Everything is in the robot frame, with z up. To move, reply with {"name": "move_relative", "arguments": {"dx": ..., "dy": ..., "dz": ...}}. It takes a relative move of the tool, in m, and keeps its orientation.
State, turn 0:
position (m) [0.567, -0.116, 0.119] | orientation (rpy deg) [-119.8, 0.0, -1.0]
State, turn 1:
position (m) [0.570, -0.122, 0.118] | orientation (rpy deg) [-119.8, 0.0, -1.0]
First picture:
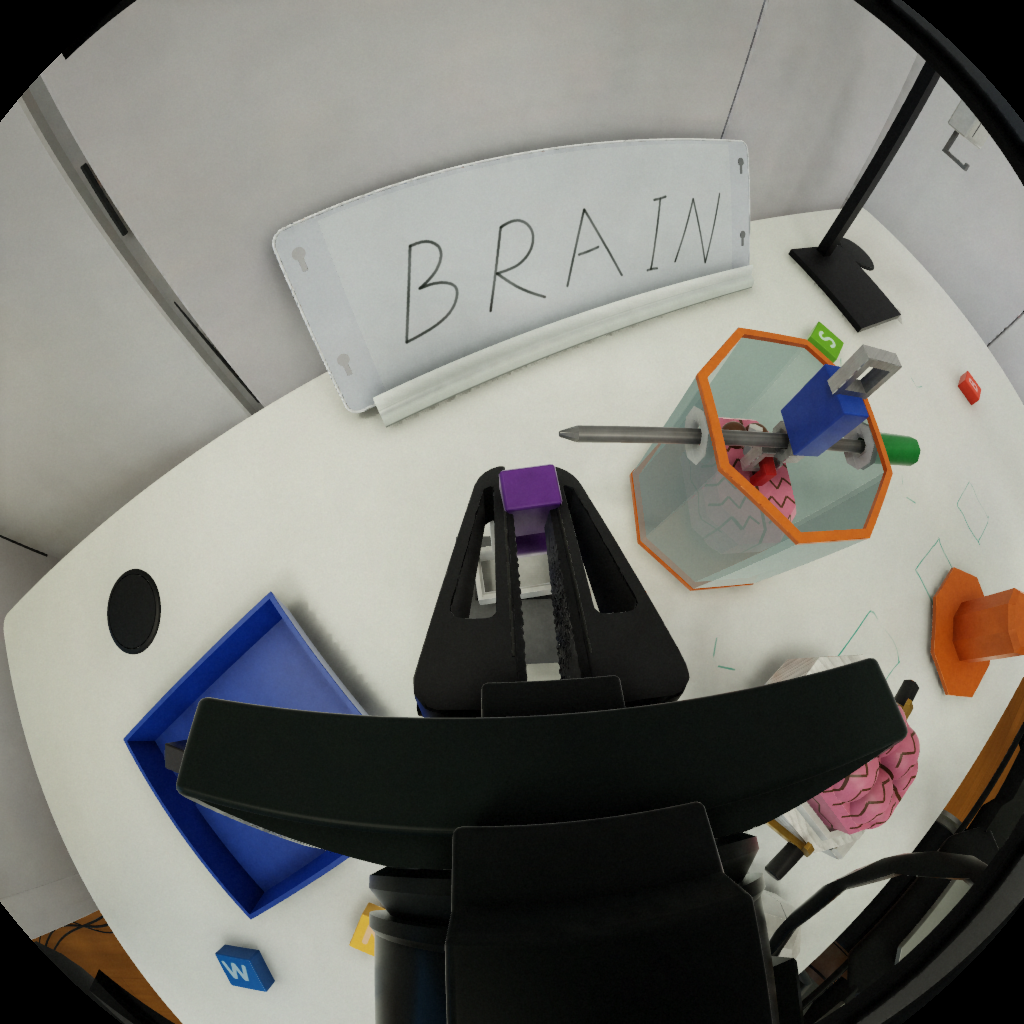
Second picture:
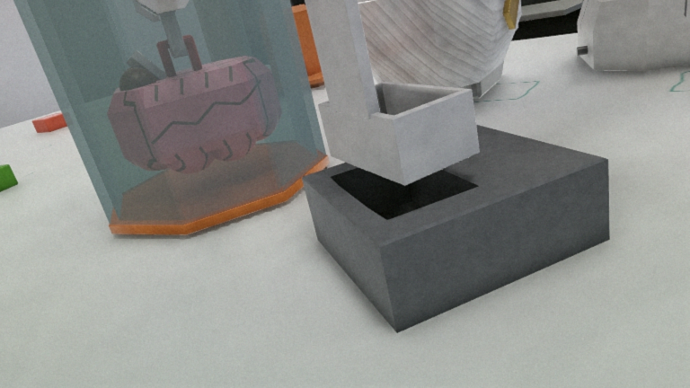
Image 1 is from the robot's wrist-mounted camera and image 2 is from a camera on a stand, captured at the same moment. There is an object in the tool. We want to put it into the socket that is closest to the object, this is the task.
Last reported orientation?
[-119.8, 0.0, -1.0]
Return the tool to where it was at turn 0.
{"name": "move_relative", "arguments": {"dx": -0.003, "dy": 0.006, "dz": 0.001}}
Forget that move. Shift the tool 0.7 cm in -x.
{"name": "move_relative", "arguments": {"dx": -0.007, "dy": 0.000, "dz": 0.000}}
